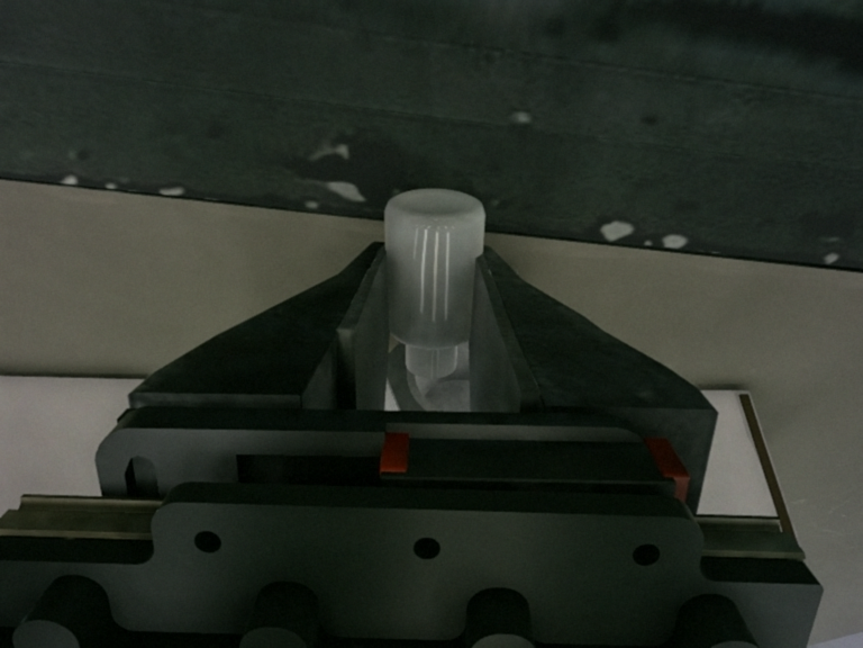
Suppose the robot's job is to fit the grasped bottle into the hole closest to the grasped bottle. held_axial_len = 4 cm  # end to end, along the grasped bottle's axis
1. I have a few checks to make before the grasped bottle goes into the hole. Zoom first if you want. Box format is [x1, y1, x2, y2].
[240, 160, 590, 510]
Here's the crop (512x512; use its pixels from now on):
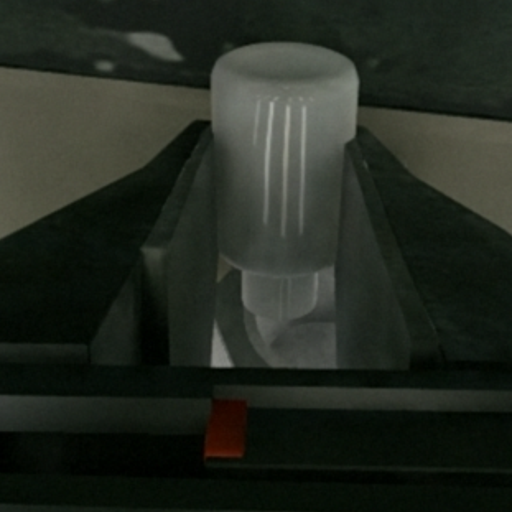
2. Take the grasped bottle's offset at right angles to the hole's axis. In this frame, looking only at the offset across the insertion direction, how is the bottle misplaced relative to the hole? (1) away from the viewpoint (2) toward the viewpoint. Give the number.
2
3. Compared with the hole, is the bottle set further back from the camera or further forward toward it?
Further forward
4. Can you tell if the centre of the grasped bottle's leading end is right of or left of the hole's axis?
left
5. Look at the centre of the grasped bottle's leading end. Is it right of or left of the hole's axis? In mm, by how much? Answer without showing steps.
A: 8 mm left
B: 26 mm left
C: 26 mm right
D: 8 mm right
A
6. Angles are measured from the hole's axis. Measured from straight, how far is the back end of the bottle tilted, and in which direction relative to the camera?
25.7°, away from the camera
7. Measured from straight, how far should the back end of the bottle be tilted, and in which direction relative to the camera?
25.7°, toward the camera
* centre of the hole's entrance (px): (327, 312)
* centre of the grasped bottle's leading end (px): (279, 299)
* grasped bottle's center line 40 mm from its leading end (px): (286, 61)
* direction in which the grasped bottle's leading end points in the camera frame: [-0.02, 0.87, 0.50]
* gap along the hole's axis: 7 mm
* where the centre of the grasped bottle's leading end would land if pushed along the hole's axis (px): (279, 320)
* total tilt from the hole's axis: 25.7°
